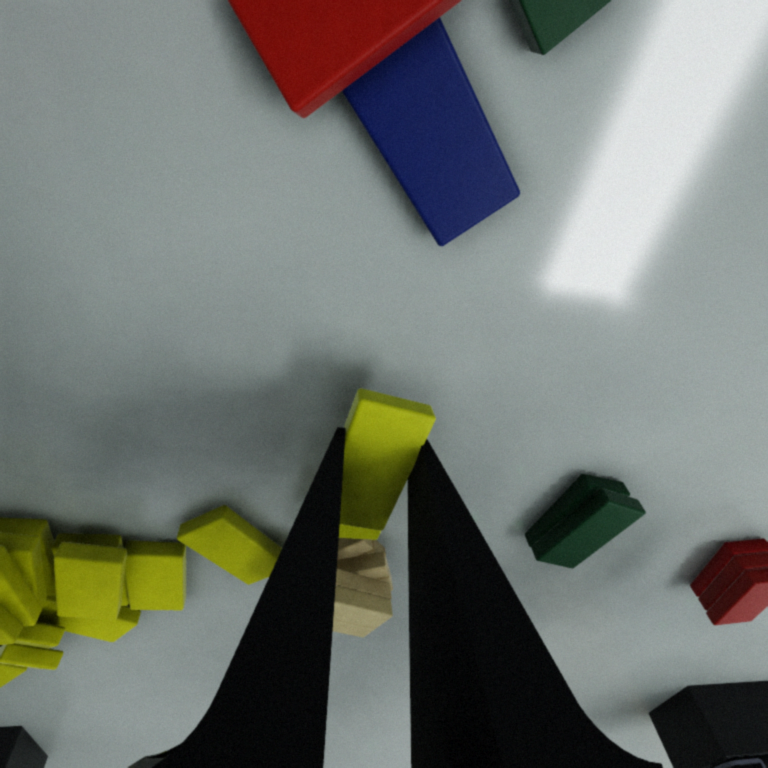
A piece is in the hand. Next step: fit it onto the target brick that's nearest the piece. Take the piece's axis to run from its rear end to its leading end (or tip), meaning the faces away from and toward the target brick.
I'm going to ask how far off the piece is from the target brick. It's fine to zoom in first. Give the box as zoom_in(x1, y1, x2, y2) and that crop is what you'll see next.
zoom_in(210, 170, 640, 600)
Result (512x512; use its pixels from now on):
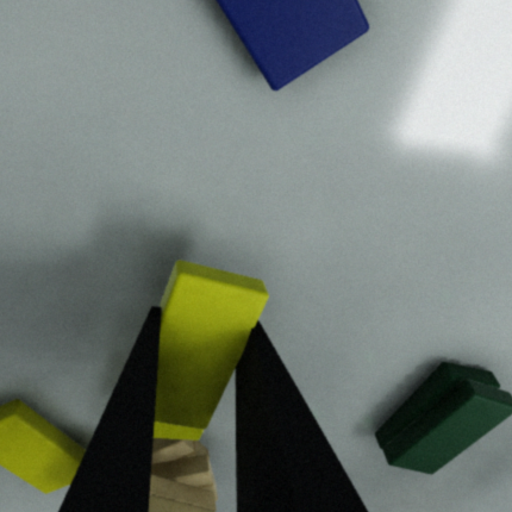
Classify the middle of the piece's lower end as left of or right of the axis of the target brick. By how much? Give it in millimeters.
right, 3.7 mm
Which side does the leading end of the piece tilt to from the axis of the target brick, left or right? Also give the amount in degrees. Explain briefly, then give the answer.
Leading end at (191, 341)
10 mm back along its center line: (195, 368)
If it were straight, that would be at (194, 374)
The difference has a component of 1.3 px right
At about 4.44 px/mm, that's 1.3 / 4.44 = 0.3 mm
Its rear end leans asin(0.3 / 10) = 2° that way, so its leading end points left
=> left, 2 deg
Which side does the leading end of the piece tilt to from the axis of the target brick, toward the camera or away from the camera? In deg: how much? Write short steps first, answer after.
If it were straight, the piece would be seen about 48° from end-on
It's seen about 39° from end-on
Its rear end leans 48 - 39 = 9° toward the camera, so its leading end points away from the camera
=> away, 9 deg
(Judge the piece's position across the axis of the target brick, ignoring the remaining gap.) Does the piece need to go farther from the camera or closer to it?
Farther from the camera, by 29.1 mm.
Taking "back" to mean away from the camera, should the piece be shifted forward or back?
back
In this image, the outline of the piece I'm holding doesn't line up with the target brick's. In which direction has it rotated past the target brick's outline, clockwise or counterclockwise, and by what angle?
Clockwise, 6°.
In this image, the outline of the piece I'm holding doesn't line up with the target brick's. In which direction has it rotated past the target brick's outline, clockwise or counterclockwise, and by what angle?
Clockwise, 6°.
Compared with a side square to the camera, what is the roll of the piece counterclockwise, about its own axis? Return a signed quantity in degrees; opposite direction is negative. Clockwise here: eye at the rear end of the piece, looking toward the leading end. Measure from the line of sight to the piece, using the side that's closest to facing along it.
-26
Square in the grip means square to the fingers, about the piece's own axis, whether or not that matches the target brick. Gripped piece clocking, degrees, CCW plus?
-6°
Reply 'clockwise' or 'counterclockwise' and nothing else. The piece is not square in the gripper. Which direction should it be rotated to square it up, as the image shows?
counterclockwise
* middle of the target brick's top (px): (182, 397)
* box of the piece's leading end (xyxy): [123, 256, 264, 411]
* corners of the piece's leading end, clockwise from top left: (176, 256), (264, 278), (203, 411), (123, 397)
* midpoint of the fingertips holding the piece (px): (200, 319)
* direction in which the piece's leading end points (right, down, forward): [-0.13, -0.49, 0.86]
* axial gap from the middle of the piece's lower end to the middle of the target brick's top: 5.7 mm
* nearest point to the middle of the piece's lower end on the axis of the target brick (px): (183, 414)
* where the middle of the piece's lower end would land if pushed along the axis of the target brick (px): (189, 323)
